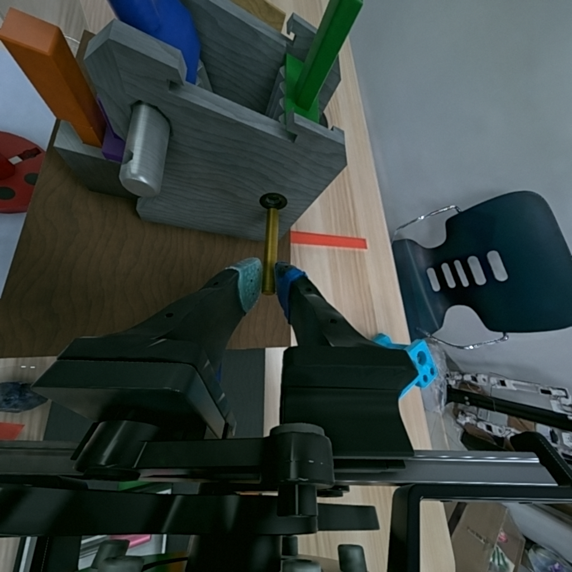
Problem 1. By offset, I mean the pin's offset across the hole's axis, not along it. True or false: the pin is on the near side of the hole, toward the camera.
False
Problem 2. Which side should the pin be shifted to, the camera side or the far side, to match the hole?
The camera side, 9 mm.
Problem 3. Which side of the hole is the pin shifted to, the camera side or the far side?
The far side, 9 mm.
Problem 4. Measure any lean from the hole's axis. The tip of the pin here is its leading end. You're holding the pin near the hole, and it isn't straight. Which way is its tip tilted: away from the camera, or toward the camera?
away
